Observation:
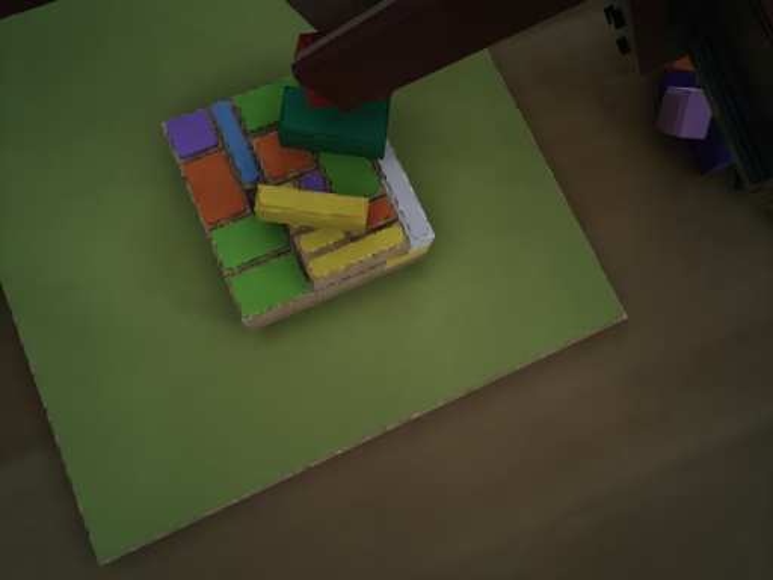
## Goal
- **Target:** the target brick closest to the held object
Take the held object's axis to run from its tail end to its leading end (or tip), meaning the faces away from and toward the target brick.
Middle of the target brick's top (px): (334, 113)
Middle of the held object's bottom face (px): (342, 78)
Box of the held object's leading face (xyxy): [293, 51, 389, 108]
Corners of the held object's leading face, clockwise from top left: (293, 57), (372, 51), (389, 99), (310, 108)
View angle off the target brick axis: 28°
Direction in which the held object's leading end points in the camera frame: [-0.32, 0.28, 0.91]
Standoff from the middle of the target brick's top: 10 mm
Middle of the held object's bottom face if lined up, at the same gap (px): (333, 95)
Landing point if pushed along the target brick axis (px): (342, 96)
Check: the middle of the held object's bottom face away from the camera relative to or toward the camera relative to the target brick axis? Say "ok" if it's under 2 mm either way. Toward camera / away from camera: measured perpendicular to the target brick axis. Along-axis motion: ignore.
Away
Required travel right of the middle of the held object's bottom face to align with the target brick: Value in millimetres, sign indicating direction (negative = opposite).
-2
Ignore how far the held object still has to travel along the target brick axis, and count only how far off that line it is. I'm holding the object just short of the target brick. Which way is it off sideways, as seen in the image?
Right.
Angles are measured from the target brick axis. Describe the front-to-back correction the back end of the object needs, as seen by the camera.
Leaning toward the camera
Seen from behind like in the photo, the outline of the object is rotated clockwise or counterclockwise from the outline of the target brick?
counterclockwise
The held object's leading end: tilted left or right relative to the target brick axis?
Left
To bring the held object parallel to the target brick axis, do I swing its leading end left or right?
Right
